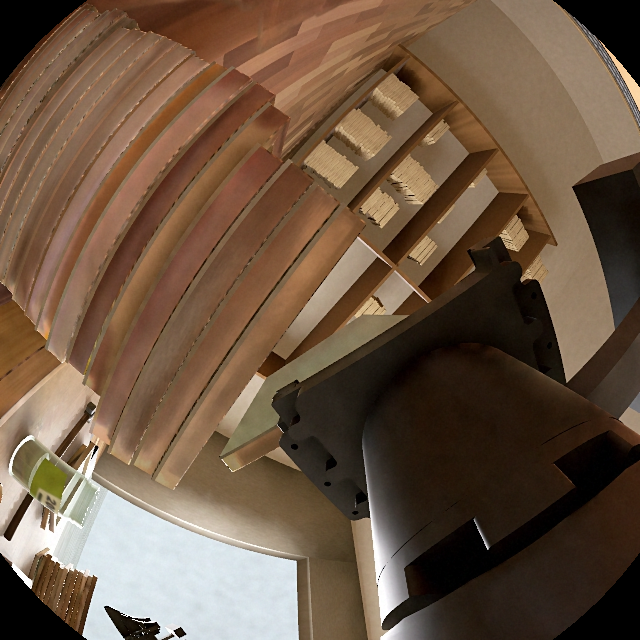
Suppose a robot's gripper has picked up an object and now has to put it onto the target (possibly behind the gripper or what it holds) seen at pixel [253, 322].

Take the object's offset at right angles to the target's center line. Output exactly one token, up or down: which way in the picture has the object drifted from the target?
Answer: up
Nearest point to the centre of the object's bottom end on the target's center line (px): (325, 369)
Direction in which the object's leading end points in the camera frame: [-0.55, -0.83, -0.05]
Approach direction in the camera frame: [-0.77, -0.56, -0.30]
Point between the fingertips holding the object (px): (335, 380)
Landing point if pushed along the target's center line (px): (253, 316)
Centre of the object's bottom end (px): (317, 360)
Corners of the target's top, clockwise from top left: (296, 246), (370, 222), (173, 491), (219, 353)
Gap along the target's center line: 74.7 mm
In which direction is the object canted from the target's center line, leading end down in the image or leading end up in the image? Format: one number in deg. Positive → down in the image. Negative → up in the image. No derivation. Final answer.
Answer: -22
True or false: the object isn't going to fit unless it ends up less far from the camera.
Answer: True
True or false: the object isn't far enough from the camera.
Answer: False
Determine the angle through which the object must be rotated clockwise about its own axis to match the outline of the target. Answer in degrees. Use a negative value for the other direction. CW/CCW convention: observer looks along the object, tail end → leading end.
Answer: -1
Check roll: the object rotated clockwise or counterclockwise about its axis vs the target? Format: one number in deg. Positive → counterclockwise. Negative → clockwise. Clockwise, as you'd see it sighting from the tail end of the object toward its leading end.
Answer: -1
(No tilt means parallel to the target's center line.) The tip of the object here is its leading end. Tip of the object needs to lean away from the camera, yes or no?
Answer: No
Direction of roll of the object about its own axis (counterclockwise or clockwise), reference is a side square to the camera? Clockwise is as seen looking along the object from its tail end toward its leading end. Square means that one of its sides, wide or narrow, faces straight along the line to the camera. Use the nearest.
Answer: Counterclockwise
